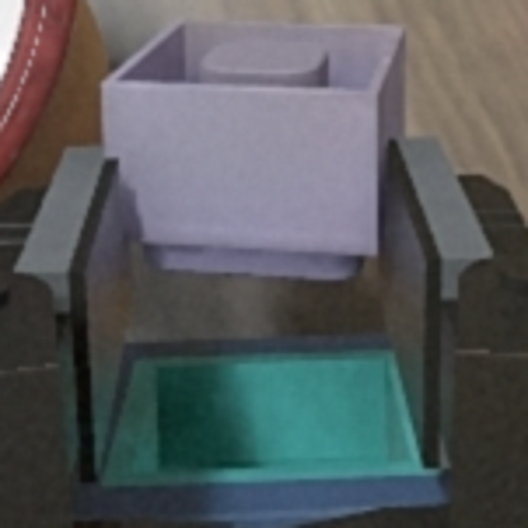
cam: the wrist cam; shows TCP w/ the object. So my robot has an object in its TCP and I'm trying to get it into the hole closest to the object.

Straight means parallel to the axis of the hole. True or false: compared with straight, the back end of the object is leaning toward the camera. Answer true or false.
true
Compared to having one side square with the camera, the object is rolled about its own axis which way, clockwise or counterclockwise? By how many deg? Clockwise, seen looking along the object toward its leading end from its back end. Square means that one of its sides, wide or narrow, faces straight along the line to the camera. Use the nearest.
clockwise, 12°
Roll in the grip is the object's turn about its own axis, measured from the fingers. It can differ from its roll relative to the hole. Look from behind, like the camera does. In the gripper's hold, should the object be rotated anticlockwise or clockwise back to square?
It should be rotated anticlockwise by 13 degrees.
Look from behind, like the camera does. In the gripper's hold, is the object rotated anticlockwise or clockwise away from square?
It's rotated clockwise by 13 degrees.
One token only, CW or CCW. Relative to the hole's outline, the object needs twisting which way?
CCW
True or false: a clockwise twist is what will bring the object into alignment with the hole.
False
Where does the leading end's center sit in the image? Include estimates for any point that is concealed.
(269, 232)
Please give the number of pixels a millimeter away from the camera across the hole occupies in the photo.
3.2
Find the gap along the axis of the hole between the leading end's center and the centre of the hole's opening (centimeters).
2.33 cm
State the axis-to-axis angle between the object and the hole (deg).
8°
